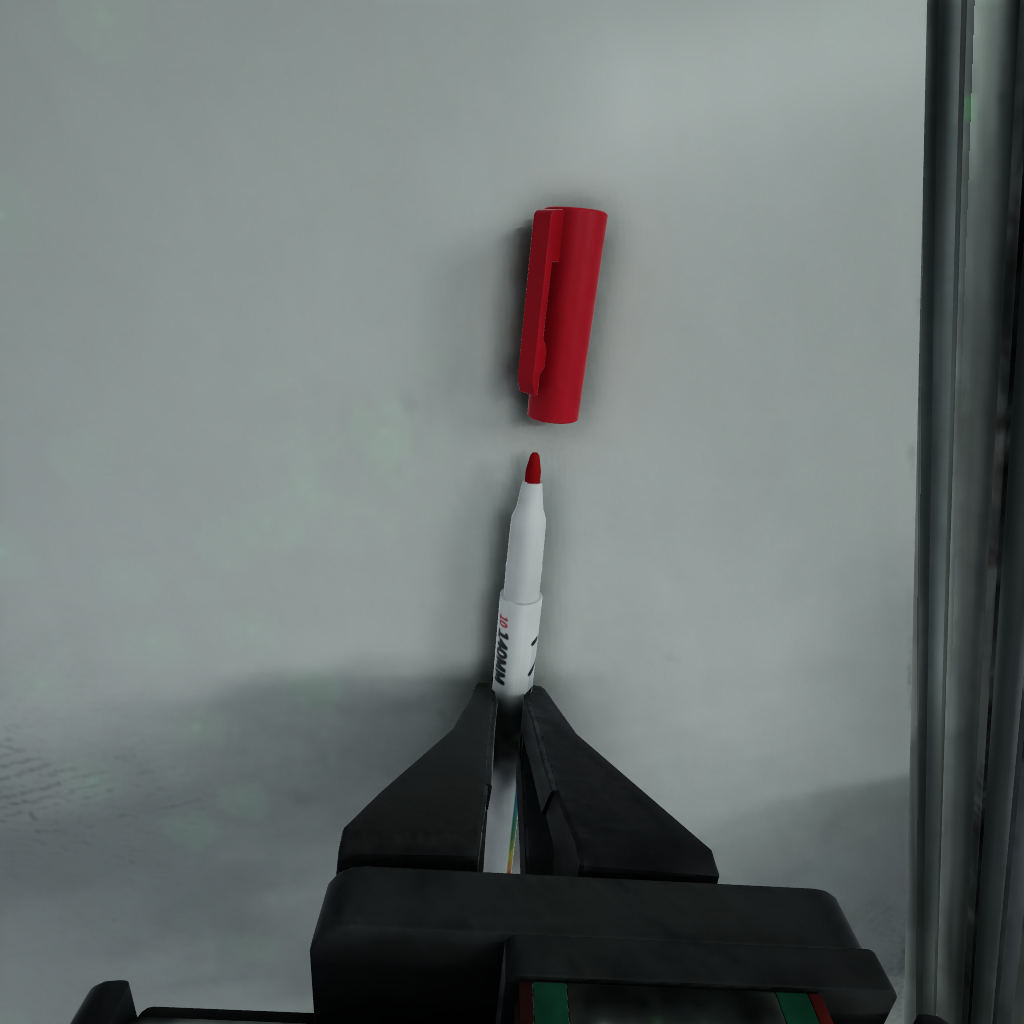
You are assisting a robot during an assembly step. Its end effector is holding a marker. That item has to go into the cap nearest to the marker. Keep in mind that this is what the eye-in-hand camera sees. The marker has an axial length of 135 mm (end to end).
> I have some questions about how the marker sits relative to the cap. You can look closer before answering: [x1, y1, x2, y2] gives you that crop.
[430, 390, 630, 590]
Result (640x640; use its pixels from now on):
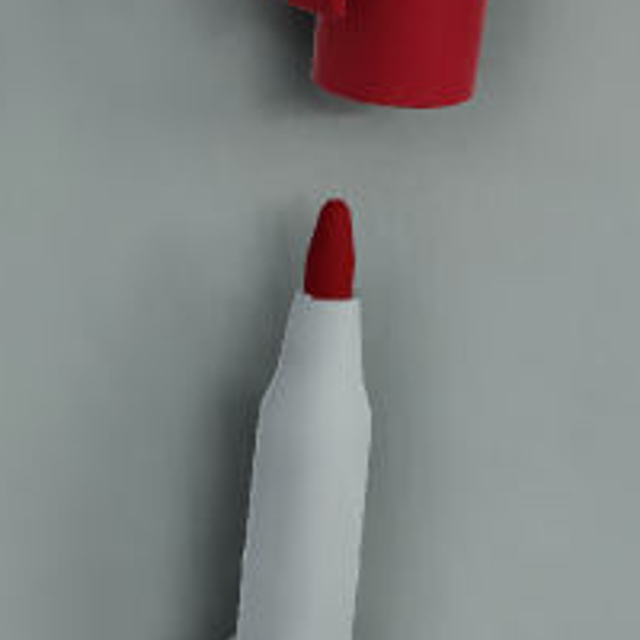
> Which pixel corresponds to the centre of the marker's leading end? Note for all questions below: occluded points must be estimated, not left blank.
[336, 199]
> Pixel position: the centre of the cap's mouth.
[392, 87]
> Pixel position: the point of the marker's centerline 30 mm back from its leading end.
[298, 593]
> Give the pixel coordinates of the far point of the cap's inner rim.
[393, 71]
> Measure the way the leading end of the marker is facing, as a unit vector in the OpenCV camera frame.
[0.08, -0.93, -0.37]
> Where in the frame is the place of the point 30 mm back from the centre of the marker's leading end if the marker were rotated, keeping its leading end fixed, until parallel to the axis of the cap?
[297, 589]
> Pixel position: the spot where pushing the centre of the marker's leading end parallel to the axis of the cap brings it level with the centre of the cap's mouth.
[347, 89]
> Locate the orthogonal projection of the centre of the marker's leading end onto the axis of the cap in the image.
[380, 196]
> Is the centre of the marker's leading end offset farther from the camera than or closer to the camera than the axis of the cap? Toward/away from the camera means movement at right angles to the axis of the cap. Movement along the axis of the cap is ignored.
closer
